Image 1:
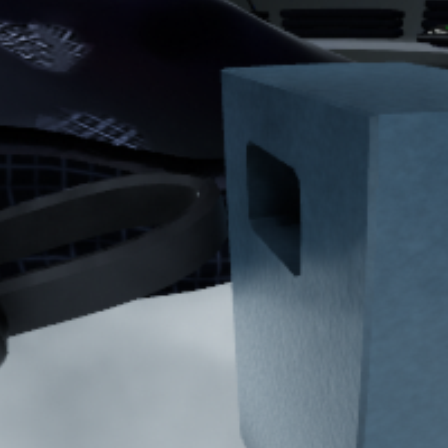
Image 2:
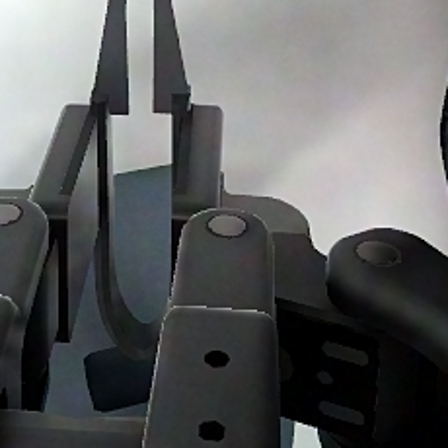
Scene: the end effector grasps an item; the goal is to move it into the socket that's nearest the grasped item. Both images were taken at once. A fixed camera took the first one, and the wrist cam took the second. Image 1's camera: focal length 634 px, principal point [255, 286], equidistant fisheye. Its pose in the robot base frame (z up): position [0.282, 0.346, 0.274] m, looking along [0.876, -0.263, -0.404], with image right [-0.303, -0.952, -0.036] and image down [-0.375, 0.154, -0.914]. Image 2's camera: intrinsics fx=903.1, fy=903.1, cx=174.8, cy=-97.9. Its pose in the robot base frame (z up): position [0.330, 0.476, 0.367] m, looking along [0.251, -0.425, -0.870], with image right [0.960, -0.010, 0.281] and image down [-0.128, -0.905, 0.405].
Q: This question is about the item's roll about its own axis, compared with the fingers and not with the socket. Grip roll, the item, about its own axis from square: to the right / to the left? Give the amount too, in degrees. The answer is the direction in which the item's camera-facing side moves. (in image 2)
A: 1° left

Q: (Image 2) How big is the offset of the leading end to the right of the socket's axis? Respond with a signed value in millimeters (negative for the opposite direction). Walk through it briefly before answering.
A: Leading end at [143, 348], socket at [144, 370]
Gap along the axis ≈ 6.3 mm
Pushed straight in, it lands at [144, 371]
Its miss has a component of 0.8 px to the left
Scale that way ≈ 5.22 px/mm
Offset = 0.8 / 5.22 = 0.2 mm
So: -0.2

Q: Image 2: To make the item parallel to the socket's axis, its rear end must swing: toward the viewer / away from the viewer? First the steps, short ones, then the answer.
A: Leading end at [143, 348]
50 mm back along its center line: [141, 109]
If it were straight, that would be at [143, 136]
The difference has a component of 29.7 px away from the viewer
At about 3.78 px/mm, that's 29.7 / 3.78 = 7.9 mm
Its rear end leans asin(7.9 / 50) = 9° that way, so its leading end points toward the viewer
So: toward

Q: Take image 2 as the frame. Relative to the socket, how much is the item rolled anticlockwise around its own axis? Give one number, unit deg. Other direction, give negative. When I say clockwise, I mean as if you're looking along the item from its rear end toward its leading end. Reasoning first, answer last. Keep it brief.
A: Across its leading end, its midline runs from [125, 347] to [162, 349]
Matched to the socket, that would run from [125, 352] to [162, 344]
So it's rolled about 20° clockwise
So: -20
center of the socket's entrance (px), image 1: [270, 203]
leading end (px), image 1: [223, 207]
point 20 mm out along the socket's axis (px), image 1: [114, 223]
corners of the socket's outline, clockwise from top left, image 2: [80, 354], [190, 329], [211, 386], [93, 415]
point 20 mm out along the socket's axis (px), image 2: [144, 294]
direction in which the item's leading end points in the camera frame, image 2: [0.00, 0.96, 0.27]
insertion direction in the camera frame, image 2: [-0.01, 0.91, 0.42]
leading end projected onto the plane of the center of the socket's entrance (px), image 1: [271, 202]
